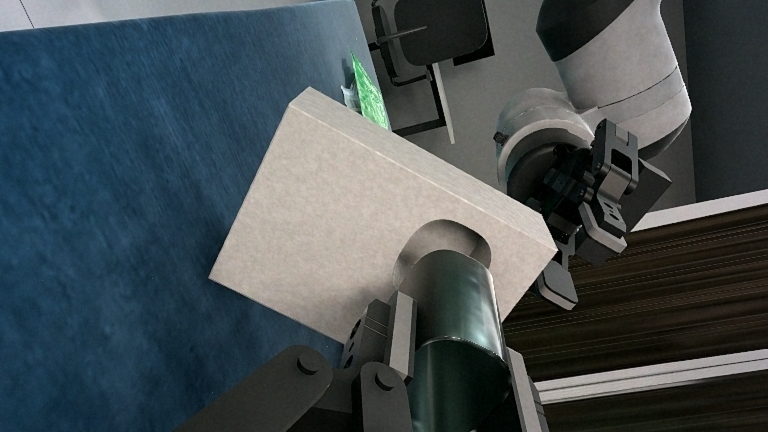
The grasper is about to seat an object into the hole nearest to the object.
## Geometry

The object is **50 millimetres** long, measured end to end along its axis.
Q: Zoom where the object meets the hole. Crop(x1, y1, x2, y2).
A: crop(260, 100, 550, 390)
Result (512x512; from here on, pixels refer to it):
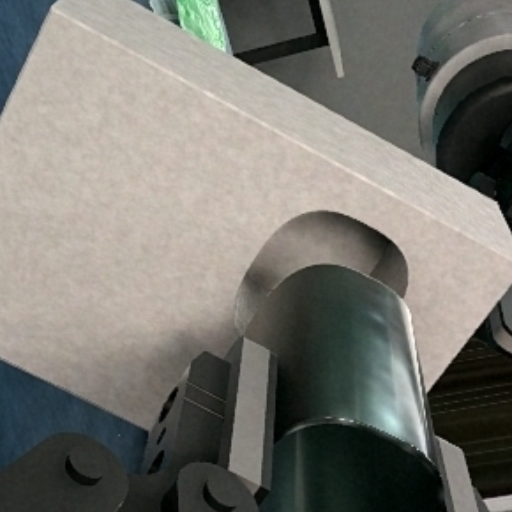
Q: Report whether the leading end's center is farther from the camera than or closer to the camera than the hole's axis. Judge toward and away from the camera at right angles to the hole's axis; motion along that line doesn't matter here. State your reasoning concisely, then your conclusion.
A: Leading end at (322,342), hole at (319,295)
Gap along the axis ≈ 11.4 mm
Pushed straight in, it lands at (321,314)
Its miss has a component of 19.1 px farther from the camera
Scale that way ≈ 4.08 px/mm
Offset = 19.1 / 4.08 = 4.7 mm
Final answer: farther
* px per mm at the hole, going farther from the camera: 4.1
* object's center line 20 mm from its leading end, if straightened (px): (324,400)
